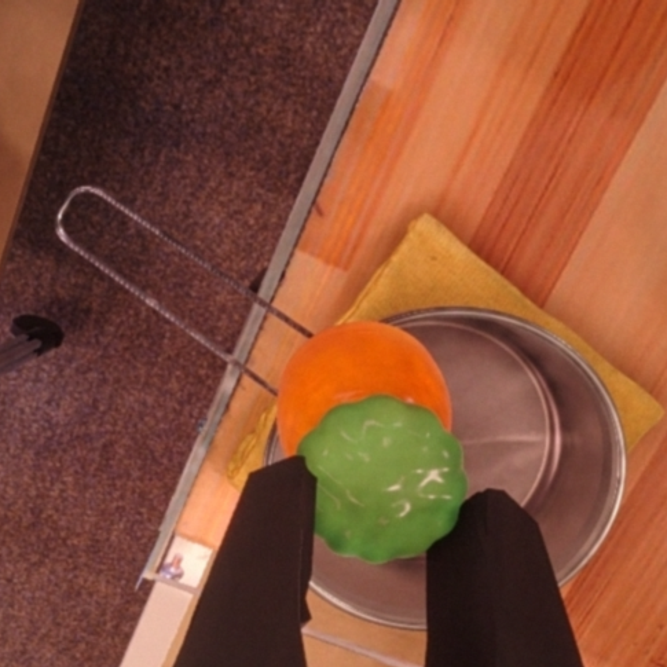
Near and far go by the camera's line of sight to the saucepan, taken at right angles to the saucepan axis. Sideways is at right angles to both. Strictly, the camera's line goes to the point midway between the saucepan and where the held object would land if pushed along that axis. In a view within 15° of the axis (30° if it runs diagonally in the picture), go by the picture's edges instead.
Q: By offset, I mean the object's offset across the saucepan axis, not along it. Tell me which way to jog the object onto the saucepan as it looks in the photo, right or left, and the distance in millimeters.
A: Right, 11.9 millimeters

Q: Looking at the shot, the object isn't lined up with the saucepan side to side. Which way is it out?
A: Left

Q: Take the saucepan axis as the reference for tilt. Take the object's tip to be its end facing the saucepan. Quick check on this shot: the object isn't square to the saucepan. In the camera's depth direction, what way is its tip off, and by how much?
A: Toward the camera, 5°

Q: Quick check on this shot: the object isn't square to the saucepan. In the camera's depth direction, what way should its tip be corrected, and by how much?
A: Away from the camera, 5°

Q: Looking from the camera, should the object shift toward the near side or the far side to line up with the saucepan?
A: Far side

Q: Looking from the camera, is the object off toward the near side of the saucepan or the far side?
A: Near side

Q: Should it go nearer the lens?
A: No
